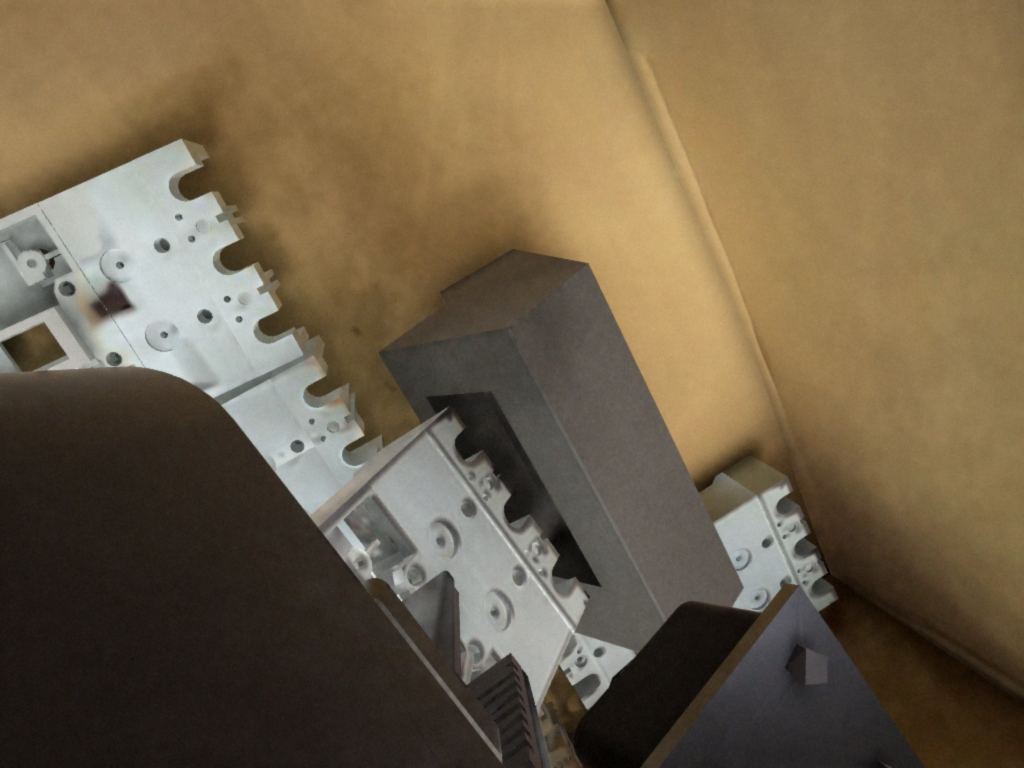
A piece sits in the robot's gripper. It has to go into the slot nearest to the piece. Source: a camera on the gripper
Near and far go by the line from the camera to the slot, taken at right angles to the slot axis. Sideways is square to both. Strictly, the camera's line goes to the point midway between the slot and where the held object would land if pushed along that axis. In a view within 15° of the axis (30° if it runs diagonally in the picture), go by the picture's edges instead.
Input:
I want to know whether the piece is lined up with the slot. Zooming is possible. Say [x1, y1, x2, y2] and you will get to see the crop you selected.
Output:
[310, 250, 670, 610]
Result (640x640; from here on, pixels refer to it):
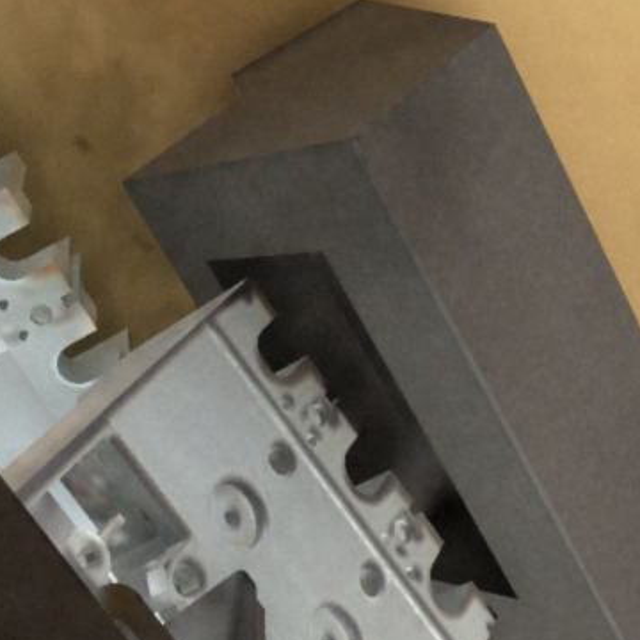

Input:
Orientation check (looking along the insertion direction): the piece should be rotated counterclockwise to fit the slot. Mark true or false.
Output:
False

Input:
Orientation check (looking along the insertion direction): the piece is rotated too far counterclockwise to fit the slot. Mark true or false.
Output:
True

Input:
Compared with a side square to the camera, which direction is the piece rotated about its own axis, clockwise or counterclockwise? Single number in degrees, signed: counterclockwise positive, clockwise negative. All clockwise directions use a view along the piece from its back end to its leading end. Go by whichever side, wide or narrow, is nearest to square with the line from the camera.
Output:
-21

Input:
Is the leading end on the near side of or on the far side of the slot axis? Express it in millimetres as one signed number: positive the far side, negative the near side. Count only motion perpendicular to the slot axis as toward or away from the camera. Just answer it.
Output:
-0.2

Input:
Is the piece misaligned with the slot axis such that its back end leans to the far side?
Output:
no

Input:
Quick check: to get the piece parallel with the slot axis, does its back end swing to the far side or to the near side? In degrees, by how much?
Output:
far side, 24°
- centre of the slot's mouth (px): (361, 428)
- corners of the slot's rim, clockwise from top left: (205, 260), (322, 251), (519, 599), (392, 570)
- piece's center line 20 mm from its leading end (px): (261, 547)
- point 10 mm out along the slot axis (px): (327, 463)
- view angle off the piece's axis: 42°
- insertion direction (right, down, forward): [0.63, -0.55, 0.55]
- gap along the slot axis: 15.1 mm
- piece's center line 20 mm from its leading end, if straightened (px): (234, 558)
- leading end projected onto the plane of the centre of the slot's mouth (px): (361, 428)
